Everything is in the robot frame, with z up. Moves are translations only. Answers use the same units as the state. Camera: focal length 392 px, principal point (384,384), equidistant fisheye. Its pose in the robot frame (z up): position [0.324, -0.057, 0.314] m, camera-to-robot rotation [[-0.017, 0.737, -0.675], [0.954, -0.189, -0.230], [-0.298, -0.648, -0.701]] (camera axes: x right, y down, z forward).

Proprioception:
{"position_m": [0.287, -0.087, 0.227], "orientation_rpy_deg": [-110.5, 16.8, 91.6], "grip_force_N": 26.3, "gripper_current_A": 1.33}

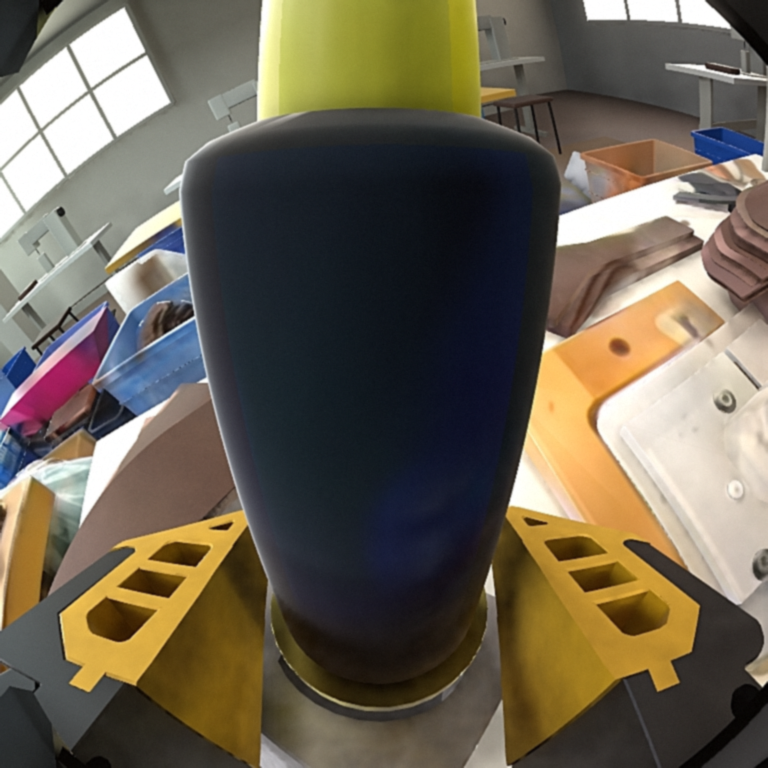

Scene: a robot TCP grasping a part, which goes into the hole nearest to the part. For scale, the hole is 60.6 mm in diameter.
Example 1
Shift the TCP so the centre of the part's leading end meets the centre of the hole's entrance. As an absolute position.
[0.293, -0.092, 0.218]
